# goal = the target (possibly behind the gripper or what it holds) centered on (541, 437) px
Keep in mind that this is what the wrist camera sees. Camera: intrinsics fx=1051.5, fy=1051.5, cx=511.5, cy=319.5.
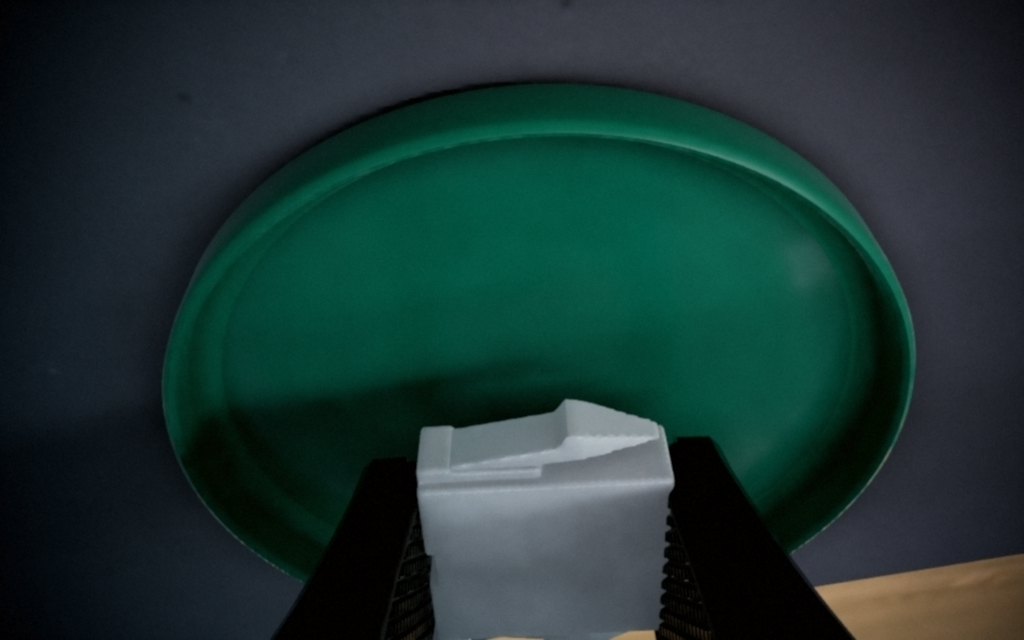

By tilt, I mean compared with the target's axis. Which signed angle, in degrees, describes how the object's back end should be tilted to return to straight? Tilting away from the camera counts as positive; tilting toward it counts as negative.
+12°
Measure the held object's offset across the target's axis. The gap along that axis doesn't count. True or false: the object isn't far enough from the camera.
False
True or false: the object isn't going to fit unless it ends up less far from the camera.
True
